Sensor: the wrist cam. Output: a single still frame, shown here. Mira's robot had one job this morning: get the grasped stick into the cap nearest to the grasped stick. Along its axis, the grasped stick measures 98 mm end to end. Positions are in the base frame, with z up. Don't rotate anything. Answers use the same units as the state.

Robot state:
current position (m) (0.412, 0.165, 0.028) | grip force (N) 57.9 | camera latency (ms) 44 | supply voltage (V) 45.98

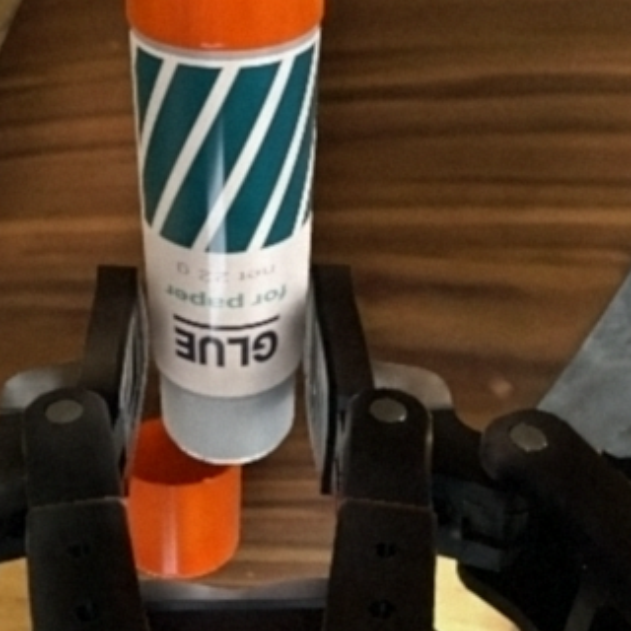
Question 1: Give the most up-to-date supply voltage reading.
45.98 V
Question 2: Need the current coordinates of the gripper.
(0.412, 0.165, 0.028)
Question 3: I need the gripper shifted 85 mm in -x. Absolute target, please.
(0.327, 0.165, 0.028)
